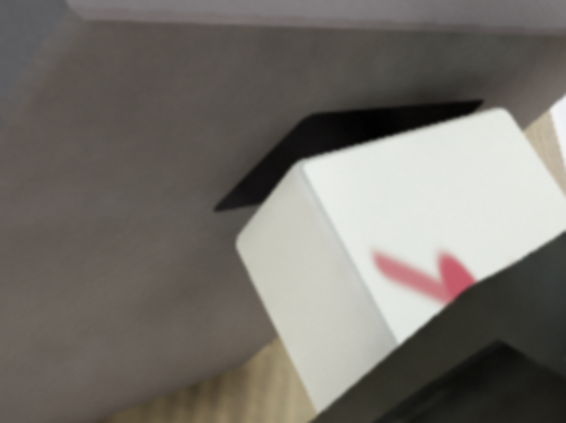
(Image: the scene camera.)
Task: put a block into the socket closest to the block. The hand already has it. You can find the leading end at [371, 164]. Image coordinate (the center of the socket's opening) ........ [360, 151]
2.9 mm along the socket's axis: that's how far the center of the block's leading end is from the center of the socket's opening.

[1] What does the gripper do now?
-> Roll the block 13° clockwise, as seen from its back end. Shift the block 4 mm away from the viewer. Then push it straight in.
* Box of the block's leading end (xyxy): [227, 95, 499, 241]
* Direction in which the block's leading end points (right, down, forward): [-0.52, -0.77, 0.36]
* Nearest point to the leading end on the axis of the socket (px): [373, 173]
